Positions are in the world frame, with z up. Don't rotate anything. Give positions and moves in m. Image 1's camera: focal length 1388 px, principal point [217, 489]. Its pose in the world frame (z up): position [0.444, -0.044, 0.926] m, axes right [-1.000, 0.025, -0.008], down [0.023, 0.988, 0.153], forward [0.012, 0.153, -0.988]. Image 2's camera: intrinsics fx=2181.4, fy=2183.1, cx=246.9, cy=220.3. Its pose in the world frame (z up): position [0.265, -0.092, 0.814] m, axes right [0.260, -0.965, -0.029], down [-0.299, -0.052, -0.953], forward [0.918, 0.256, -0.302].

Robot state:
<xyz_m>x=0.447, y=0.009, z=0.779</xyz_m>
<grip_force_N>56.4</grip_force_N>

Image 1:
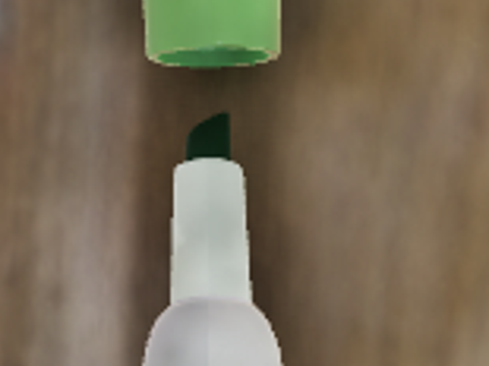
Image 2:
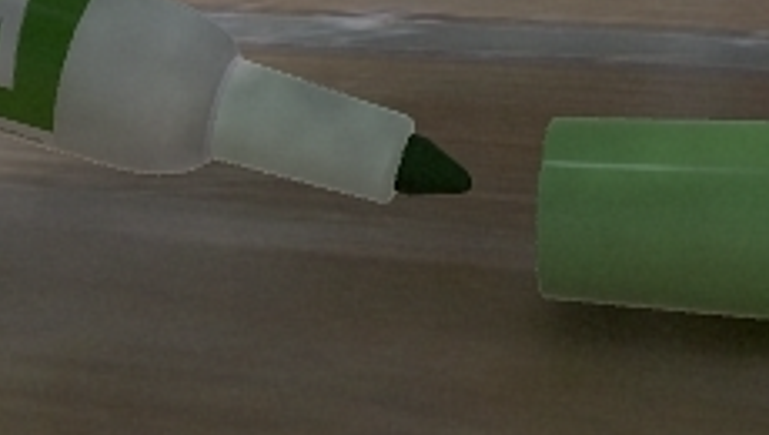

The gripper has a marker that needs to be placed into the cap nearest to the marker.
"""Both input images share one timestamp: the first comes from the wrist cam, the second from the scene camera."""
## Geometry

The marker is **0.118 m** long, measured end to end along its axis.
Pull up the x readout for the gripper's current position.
0.447 m
